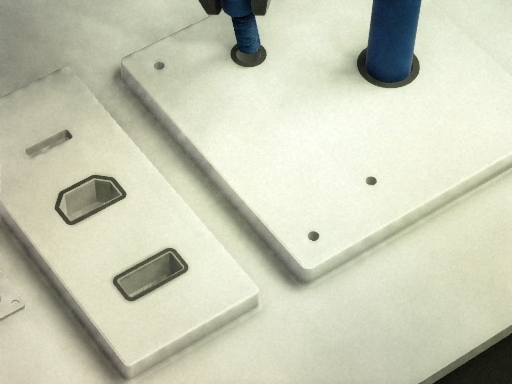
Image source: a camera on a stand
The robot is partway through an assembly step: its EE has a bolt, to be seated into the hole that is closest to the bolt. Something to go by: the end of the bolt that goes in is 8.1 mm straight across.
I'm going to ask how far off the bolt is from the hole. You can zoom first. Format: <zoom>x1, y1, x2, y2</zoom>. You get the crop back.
<zoom>190, 0, 300, 110</zoom>
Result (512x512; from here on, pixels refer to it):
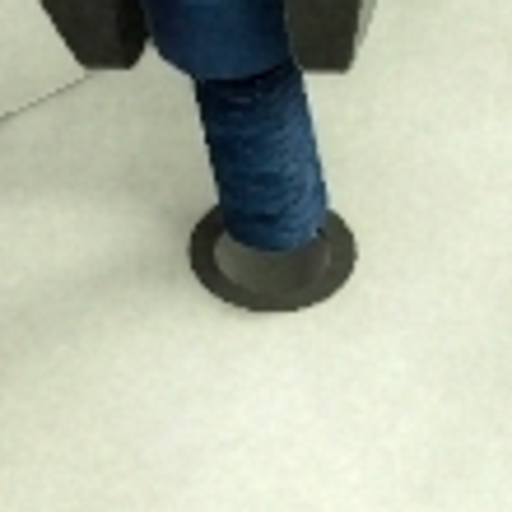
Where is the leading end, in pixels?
[277, 217]
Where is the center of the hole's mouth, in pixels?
[272, 251]
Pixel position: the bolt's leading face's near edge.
[276, 255]
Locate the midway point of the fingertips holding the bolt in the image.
[236, 36]
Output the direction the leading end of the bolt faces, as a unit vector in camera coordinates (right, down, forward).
[0.15, 0.64, 0.76]
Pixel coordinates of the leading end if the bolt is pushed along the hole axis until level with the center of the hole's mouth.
[277, 234]
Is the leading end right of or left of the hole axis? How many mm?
right, 0.3 mm
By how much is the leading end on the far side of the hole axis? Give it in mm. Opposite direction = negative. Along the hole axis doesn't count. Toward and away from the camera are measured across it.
1.8
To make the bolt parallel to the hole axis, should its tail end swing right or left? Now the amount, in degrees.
right, 10°
